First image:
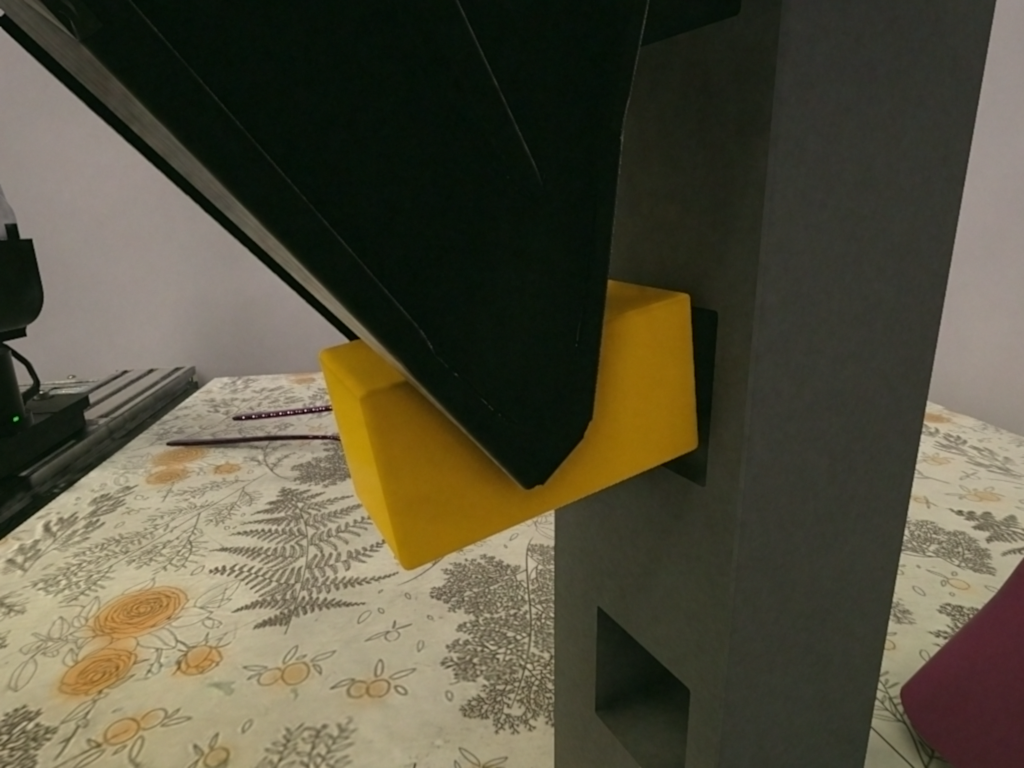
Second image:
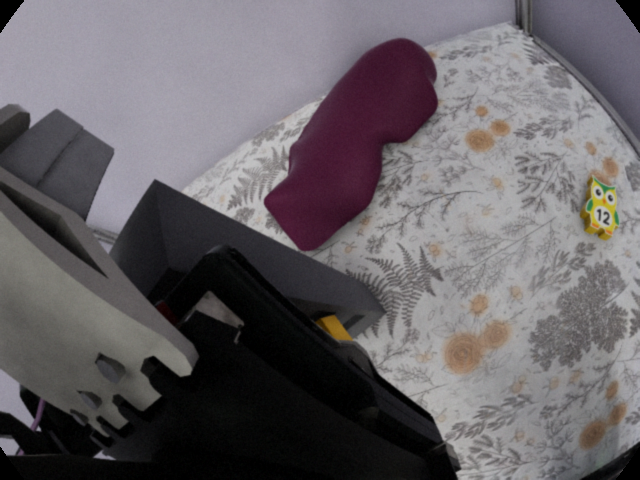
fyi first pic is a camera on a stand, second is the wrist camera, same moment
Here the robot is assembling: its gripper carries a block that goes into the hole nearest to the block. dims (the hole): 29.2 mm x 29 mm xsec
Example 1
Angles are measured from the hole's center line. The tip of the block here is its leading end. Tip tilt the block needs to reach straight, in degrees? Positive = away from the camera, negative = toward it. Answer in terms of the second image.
+8°
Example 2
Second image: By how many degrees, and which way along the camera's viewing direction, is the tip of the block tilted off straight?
8° toward the camera
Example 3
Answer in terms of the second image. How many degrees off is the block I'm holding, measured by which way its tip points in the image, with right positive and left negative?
-3°
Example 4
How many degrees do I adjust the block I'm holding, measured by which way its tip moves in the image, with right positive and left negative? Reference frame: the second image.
3°
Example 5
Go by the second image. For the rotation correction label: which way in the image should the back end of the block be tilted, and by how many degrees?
Left, 3°
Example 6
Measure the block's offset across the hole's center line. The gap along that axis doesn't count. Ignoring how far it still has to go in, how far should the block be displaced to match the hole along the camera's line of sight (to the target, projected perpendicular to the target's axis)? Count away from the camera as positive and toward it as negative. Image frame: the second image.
+6 mm
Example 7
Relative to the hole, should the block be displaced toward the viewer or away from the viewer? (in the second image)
Away from the viewer
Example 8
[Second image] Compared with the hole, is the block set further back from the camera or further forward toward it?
Further forward
